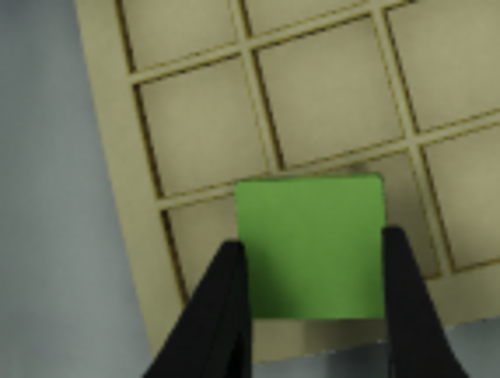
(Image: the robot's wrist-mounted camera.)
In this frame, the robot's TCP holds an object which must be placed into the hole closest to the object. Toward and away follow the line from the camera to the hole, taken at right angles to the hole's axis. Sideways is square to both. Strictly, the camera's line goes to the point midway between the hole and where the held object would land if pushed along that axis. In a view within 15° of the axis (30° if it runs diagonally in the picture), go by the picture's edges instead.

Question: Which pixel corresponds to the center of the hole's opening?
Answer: (359, 228)
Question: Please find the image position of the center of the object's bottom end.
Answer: (315, 245)
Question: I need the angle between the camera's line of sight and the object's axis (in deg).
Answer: 17 degrees
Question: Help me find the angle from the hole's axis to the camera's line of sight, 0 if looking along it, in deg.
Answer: 17 degrees
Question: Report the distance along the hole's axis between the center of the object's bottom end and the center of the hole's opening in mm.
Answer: 26.9 mm
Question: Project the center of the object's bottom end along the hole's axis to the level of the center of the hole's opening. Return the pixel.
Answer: (356, 226)
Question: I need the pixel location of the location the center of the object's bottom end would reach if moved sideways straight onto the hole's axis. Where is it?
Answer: (319, 248)
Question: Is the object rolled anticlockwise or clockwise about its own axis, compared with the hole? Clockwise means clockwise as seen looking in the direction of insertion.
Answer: clockwise
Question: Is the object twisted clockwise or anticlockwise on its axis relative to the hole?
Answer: clockwise
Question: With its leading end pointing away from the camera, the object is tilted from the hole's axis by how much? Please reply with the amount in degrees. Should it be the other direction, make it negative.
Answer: 6
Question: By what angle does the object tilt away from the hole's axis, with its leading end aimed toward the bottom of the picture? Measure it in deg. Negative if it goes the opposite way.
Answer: -11
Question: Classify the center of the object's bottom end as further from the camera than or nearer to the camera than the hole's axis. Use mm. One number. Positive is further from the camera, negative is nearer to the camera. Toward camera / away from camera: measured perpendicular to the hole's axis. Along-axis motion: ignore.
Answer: 0.4
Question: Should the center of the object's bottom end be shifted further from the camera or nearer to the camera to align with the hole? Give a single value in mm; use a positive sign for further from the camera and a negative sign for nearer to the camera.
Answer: -0.4
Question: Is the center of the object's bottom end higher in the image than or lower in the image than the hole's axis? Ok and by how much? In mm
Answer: higher, 0.7 mm
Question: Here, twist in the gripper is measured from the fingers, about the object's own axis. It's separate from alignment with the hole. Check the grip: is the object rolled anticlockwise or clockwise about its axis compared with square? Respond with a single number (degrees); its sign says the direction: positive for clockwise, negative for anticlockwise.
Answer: -1
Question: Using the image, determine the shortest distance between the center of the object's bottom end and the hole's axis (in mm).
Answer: 0.8 mm
